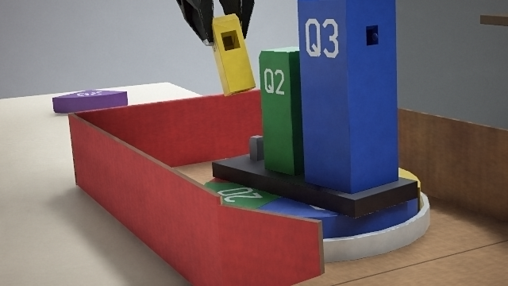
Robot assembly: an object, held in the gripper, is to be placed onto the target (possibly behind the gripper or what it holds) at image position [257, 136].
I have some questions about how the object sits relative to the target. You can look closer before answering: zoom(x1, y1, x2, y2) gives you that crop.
zoom(160, 20, 290, 150)
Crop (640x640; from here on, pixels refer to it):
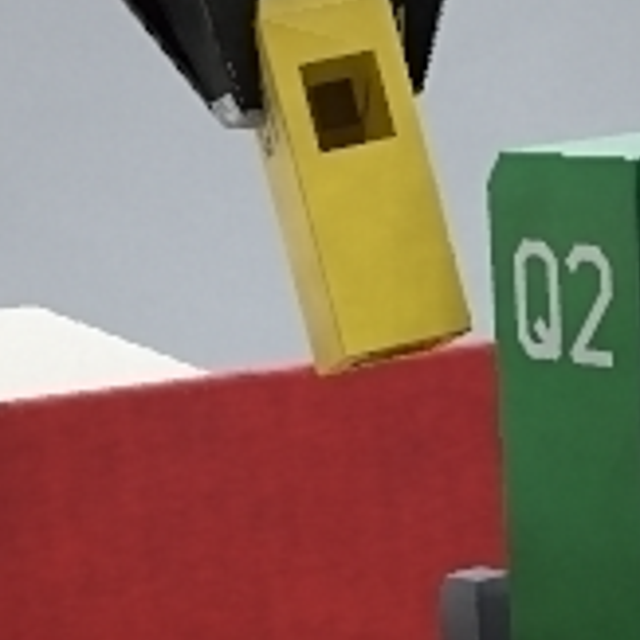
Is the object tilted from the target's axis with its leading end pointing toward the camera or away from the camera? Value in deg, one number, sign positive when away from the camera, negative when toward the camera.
-13
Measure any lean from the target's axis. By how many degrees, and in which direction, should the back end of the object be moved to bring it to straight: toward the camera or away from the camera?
13°, toward the camera
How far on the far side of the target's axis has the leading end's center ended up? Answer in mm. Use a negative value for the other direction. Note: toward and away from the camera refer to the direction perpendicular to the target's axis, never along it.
0
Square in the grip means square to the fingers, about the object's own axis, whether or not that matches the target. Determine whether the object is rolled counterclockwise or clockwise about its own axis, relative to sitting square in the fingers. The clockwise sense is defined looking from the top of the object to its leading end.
clockwise
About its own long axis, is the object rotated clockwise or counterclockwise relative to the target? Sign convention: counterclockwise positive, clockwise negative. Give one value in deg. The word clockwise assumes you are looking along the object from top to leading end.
-22
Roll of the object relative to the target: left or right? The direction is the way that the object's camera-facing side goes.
left
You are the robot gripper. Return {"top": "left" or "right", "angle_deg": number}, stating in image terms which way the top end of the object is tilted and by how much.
{"top": "left", "angle_deg": 11}
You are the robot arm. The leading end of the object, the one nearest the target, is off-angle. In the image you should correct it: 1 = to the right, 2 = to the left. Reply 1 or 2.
2
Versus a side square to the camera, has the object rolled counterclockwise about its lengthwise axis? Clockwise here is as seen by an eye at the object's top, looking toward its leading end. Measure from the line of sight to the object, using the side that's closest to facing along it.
yes
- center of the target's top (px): [478, 573]
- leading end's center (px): [395, 353]
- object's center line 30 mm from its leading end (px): [323, 74]
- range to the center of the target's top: 40.2 cm
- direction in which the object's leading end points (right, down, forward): [0.25, 0.97, -0.01]
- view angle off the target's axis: 78 deg
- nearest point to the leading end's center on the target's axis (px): [466, 349]
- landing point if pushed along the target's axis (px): [408, 577]
